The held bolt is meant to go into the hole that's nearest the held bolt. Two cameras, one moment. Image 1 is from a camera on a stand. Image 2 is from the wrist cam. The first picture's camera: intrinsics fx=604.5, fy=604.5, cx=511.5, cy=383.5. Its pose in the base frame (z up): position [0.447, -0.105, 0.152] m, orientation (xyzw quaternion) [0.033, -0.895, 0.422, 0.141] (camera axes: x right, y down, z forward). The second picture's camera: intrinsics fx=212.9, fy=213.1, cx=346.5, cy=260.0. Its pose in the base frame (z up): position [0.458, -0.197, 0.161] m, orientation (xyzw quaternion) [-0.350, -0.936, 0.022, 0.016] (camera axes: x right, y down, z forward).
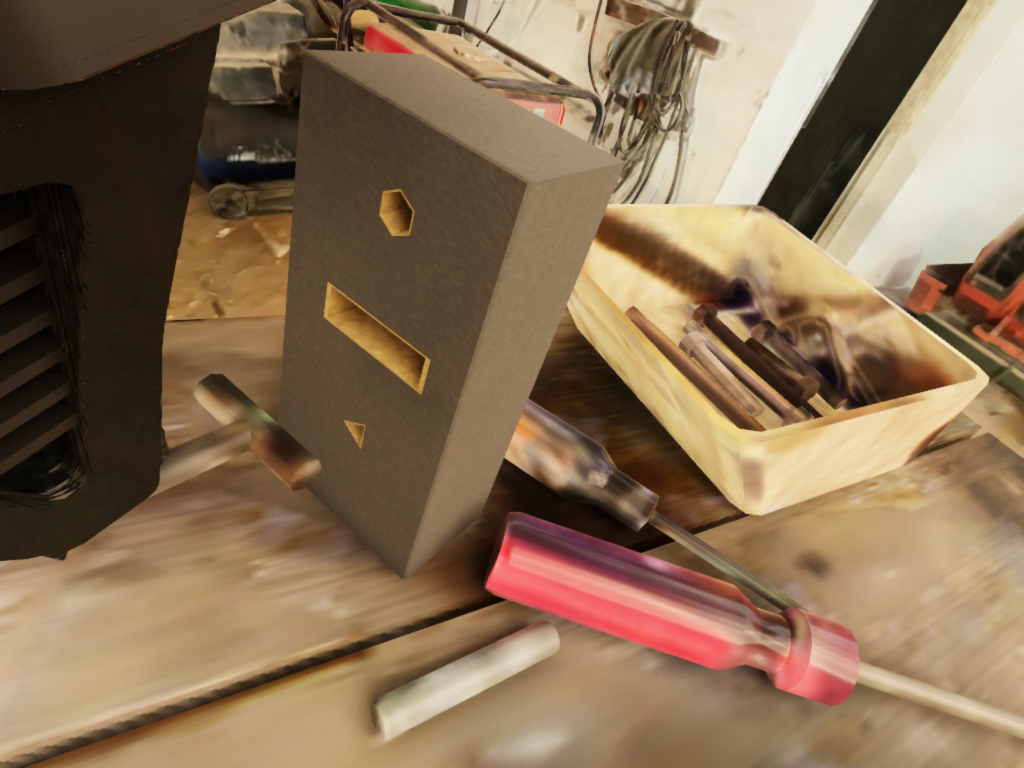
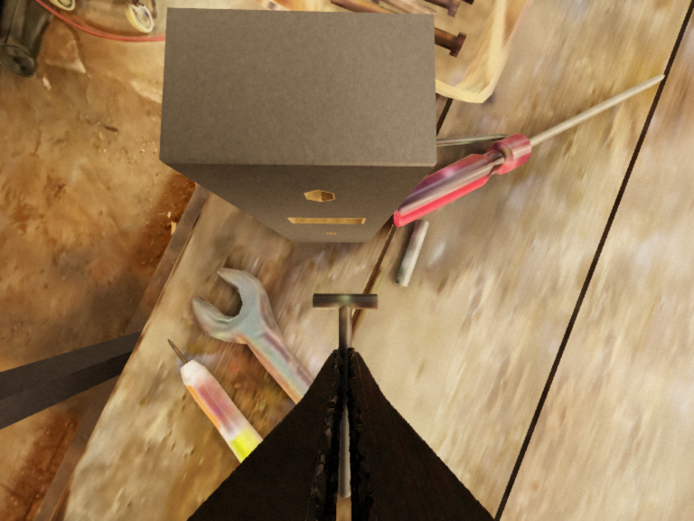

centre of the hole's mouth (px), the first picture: (373, 337)
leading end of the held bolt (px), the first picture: (272, 422)
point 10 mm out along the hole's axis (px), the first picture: (338, 351)
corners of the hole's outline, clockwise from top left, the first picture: (331, 286), (425, 358), (417, 390), (327, 318)
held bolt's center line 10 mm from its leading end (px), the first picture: (222, 445)
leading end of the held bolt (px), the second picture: (345, 293)
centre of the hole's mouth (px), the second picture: (327, 220)
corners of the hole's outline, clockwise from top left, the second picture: (290, 218), (362, 218), (361, 223), (295, 223)
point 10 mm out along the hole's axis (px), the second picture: (327, 243)
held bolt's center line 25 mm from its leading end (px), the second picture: (345, 351)
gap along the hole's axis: 32 mm
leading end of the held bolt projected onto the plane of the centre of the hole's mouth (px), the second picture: (345, 222)
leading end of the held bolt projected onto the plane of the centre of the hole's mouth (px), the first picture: (397, 364)

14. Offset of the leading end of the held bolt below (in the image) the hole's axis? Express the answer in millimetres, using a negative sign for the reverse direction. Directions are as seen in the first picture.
8

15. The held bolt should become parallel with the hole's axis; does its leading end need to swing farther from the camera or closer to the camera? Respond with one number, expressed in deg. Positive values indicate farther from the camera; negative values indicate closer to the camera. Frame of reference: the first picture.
-2

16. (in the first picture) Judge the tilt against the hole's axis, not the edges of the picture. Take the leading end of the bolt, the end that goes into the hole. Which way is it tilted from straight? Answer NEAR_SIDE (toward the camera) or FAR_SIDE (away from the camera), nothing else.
FAR_SIDE

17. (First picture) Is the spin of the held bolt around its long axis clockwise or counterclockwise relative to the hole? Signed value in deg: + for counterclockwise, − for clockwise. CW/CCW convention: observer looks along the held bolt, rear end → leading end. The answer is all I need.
1

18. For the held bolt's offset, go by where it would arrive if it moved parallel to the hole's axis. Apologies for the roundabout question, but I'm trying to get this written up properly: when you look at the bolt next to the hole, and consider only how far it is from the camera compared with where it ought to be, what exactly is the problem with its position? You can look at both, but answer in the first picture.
It's too close to the camera

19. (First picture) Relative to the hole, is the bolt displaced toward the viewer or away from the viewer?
Toward the viewer

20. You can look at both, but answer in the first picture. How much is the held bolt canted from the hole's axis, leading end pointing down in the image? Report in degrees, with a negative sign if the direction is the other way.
1
